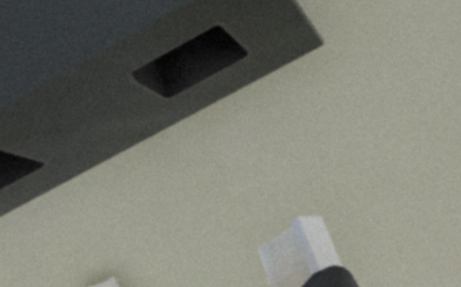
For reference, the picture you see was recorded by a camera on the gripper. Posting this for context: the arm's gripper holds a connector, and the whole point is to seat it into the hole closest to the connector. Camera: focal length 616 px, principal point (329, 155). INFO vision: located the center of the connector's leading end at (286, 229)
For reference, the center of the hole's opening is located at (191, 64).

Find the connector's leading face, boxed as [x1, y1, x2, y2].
[257, 214, 320, 244]
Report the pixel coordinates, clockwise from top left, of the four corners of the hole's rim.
(126, 75), (218, 24), (250, 54), (167, 99)
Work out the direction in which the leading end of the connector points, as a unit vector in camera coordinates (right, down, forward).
[-0.38, -0.87, 0.33]
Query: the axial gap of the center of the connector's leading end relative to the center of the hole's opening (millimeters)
22.8
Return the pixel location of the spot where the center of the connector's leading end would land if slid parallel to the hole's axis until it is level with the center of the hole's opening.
(221, 69)
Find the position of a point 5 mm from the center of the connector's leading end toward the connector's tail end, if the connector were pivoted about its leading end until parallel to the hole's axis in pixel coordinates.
(302, 269)
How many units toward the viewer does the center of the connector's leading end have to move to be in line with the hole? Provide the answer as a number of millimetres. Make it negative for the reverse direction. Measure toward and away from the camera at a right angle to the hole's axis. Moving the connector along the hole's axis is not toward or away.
3.9
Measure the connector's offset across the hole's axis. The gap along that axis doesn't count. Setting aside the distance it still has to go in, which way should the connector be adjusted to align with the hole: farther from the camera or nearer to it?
Nearer
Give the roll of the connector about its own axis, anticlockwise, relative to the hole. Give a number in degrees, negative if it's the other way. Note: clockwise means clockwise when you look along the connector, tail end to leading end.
20
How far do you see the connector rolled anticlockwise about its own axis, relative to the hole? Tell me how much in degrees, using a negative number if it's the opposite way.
20
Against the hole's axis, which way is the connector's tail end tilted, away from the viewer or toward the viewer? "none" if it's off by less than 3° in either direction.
none
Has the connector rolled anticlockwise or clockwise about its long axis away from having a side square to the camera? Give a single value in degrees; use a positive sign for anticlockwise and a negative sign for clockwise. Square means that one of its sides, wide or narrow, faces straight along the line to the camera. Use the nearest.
35
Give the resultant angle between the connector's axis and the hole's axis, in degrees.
2
